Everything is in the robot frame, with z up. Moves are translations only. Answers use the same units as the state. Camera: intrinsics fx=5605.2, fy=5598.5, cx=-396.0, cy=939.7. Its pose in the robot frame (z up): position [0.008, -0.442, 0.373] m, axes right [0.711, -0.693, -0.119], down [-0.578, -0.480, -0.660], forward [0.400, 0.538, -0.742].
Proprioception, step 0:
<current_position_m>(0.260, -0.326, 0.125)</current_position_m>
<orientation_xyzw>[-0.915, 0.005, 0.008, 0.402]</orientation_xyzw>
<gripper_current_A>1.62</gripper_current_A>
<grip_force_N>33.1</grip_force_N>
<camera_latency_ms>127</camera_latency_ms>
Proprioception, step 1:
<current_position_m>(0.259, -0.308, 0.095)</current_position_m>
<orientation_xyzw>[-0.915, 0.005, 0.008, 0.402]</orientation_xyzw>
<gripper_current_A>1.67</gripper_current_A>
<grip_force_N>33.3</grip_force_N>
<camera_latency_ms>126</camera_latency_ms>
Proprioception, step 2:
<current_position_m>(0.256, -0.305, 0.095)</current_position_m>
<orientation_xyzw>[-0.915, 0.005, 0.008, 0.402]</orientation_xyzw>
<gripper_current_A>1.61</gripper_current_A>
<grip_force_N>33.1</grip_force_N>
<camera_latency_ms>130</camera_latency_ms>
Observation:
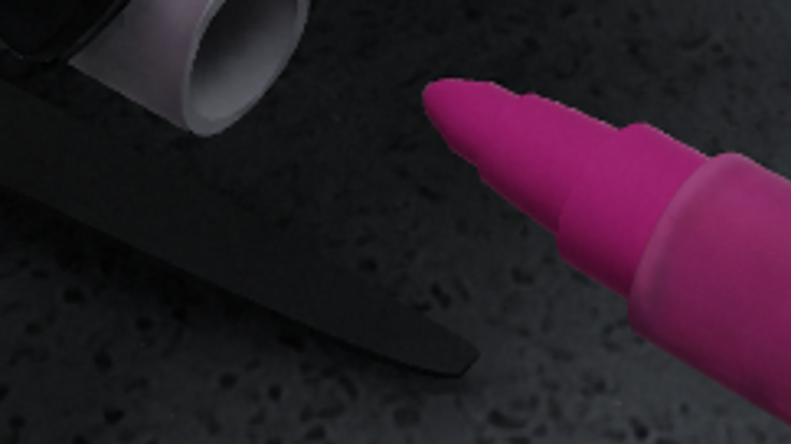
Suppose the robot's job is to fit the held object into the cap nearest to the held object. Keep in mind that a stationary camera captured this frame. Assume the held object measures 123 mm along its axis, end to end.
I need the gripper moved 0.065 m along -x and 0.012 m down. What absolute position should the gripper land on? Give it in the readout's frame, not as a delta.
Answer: (0.191, -0.305, 0.083)

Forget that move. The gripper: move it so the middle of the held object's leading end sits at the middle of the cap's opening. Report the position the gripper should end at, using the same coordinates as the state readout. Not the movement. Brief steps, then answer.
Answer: Now at (0.256, -0.305, 0.095)
Move by (0.000, 0.018, -0.004)
x: 0.256 + 0.000 = 0.256
y: -0.305 + 0.018 = -0.287
z: 0.095 - 0.004 = 0.091
Answer: (0.256, -0.287, 0.091)

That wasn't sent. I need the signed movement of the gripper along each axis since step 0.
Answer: (-0.004, 0.021, -0.030)
